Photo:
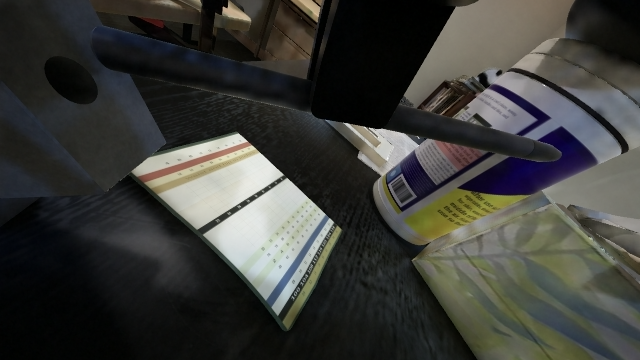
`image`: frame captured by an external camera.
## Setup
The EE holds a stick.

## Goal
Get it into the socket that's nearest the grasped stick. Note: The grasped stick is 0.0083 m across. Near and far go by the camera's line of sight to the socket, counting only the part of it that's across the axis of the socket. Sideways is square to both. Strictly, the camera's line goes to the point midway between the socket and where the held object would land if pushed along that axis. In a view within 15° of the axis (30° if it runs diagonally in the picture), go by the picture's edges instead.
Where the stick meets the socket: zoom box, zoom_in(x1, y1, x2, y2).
zoom_in(0, 0, 340, 340)
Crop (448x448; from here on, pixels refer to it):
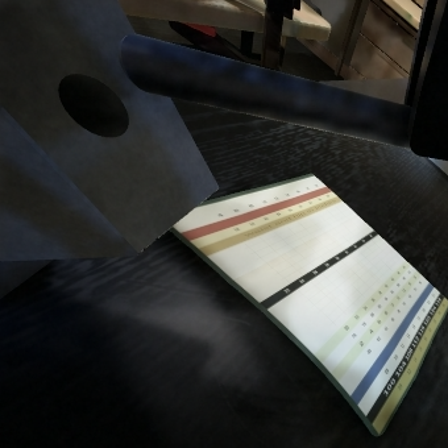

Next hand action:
Tilt the stick's tail end 14° toward the top of the picture and 6° toward the viewer, pivoting on its leading end. Shift the stick 6.7 mm toward the bottom of the picture and 5.5 mm away from the viewer. Then slide it straight in.

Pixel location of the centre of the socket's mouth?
[97, 107]

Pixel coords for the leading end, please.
[137, 63]

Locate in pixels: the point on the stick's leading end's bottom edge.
[144, 91]

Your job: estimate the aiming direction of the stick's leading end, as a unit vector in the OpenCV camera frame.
[-0.96, -0.12, -0.27]

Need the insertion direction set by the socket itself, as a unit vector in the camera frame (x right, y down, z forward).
[-1.00, 0.04, -0.05]
